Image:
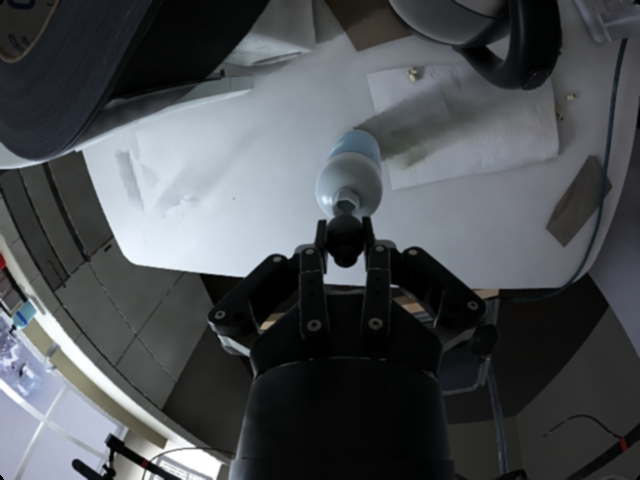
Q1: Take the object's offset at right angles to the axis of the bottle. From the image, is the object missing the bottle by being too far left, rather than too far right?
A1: No

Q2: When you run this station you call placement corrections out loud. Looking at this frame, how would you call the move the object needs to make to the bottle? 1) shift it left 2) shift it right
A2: 1

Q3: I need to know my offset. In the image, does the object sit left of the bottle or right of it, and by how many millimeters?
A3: Right of it, 3.0 mm

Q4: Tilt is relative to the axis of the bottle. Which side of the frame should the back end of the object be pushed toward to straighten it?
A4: Left

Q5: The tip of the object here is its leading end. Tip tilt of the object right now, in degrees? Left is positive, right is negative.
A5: +6°

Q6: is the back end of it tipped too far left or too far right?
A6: right

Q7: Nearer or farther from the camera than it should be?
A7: farther

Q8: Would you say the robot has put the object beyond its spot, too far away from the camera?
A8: Yes
